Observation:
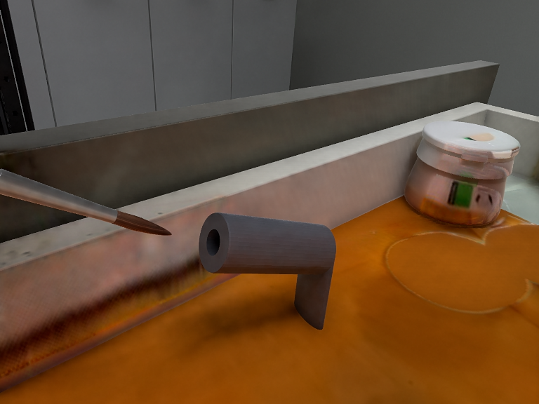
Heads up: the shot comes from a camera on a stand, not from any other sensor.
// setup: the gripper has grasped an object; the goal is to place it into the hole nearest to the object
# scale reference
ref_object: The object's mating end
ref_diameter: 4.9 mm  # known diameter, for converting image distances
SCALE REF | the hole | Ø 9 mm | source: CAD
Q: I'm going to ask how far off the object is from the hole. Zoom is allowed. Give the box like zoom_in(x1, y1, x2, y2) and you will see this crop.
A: zoom_in(40, 90, 310, 360)
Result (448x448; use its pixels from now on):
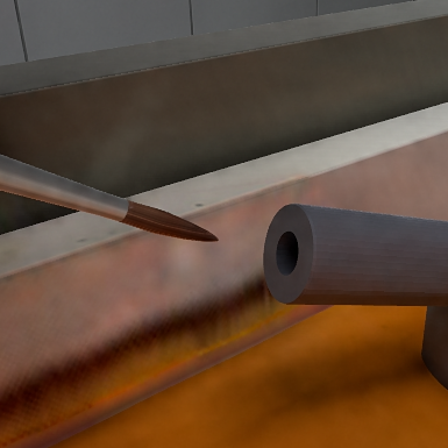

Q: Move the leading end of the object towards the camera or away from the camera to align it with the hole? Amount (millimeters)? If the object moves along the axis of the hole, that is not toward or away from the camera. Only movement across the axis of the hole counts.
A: 4.2 mm away

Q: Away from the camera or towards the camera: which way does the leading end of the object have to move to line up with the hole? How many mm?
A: 4.2 mm away

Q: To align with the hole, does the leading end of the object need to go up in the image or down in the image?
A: down

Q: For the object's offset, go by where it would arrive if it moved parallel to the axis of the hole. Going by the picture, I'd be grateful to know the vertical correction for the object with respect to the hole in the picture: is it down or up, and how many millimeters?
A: Down, 1.7 mm

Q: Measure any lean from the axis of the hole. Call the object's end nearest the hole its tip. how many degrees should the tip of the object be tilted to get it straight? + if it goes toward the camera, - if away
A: +7°

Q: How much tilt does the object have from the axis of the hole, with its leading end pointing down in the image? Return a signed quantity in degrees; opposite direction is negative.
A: 11

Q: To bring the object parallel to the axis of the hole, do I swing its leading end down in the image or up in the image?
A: up
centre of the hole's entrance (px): [286, 253]
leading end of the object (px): [217, 239]
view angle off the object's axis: 59°
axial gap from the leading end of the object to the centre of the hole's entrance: 17.1 mm
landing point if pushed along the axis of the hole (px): [298, 245]
